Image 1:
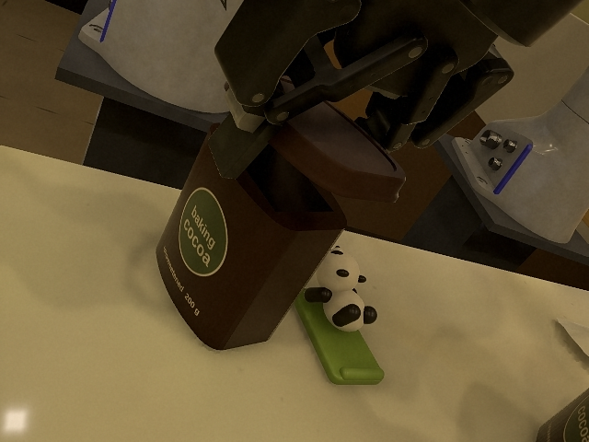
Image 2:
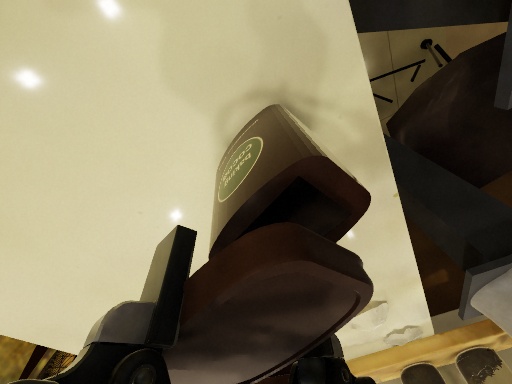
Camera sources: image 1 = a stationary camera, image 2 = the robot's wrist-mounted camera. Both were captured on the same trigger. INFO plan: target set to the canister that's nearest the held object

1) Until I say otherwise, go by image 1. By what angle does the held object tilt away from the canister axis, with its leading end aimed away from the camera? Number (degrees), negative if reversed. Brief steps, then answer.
If it were straight, the held object would be seen about 67° from end-on
It's seen about 73° from end-on
Its tail end leans 73 - 67 = 6° farther from the camera, so its leading end points closer to the camera
=> -6
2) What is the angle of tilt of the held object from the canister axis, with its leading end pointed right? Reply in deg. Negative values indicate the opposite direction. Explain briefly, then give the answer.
Leading end at (307, 140)
10 mm back along its center line: (317, 122)
If it were straight, that would be at (317, 123)
The difference has a component of 0.1 px right
At about 2.09 px/mm, that's 0.1 / 2.09 = 0.0 mm
Its tail end leans asin(0.0 / 10) = 0° that way
=> 0
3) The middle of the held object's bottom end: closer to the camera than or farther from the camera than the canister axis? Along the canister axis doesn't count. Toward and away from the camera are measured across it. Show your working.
Image 1: leading end at (307, 140), canister at (277, 173)
Image 2: leading end at (247, 313), canister at (285, 234)
Let g be the gap along the axis, d the offset away from image 1's camera, and s the offset to the right in image 1
s ≈ 5.2 mm
In image 1 it looks 21.5 mm out along the axis: 0.89 g + 0.46 d = 21.5
In image 2 it looks -25.2 mm across the axis (right is positive): 0.98 d - 0.2 s = -25.2
Solving: g = 36.9 mm, d = -24.7 mm
=> Closer
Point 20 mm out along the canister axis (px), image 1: (293, 145)
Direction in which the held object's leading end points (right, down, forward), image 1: [-0.47, 0.78, 0.42]
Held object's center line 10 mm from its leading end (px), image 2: (251, 339)
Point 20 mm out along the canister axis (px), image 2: (294, 264)
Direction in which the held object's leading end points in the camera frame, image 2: [-0.21, -0.56, 0.80]
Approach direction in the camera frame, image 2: [-0.11, -0.57, 0.82]
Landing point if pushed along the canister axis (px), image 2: (242, 246)
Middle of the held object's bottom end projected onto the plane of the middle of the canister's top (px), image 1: (275, 197)
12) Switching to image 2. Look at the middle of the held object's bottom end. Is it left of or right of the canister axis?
Left
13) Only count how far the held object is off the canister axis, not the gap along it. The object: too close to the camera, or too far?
Too far
